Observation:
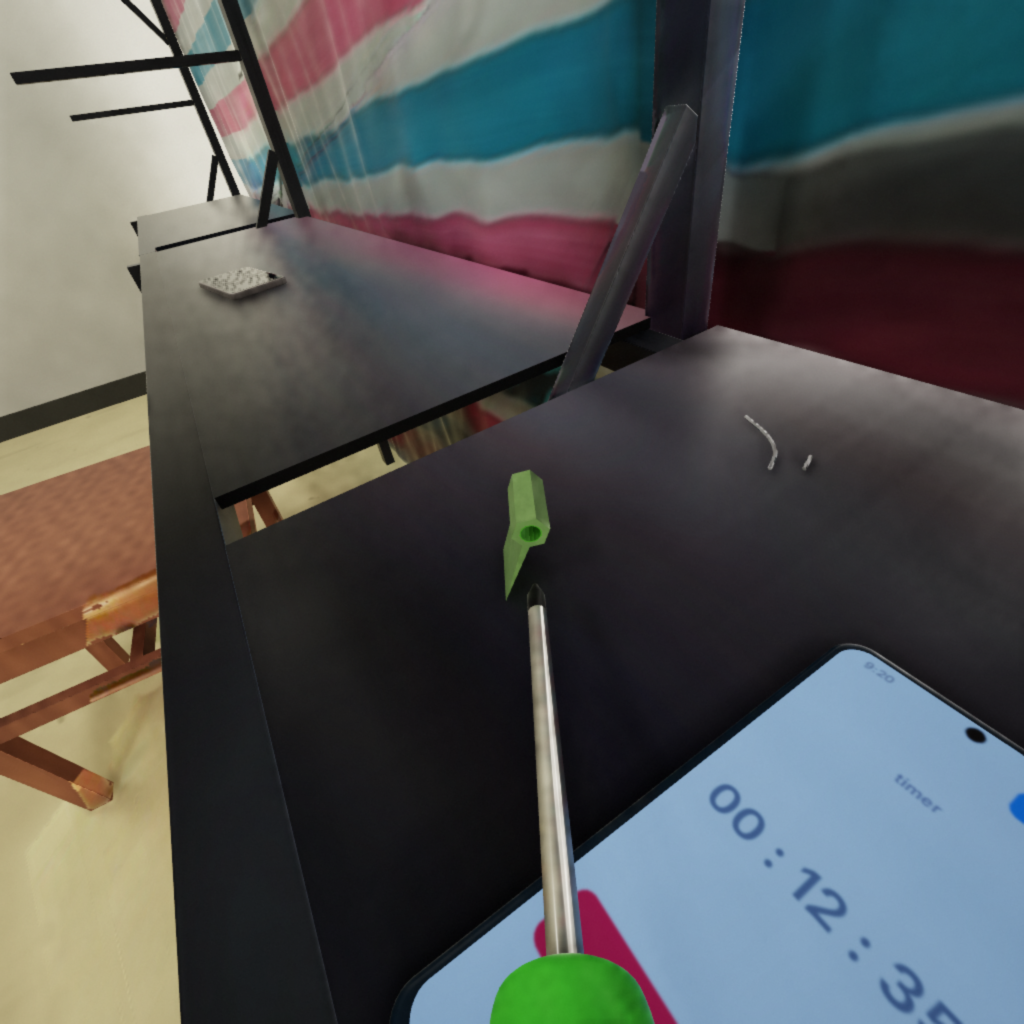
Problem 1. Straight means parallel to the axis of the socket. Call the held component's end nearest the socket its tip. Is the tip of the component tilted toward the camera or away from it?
away
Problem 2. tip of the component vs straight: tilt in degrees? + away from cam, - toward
+15°
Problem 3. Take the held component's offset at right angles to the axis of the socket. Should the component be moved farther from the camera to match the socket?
No
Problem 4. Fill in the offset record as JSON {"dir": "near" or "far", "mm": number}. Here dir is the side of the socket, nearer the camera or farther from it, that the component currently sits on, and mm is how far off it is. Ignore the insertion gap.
{"dir": "far", "mm": 5.6}
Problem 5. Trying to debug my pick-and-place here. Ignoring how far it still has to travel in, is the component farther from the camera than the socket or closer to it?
Farther
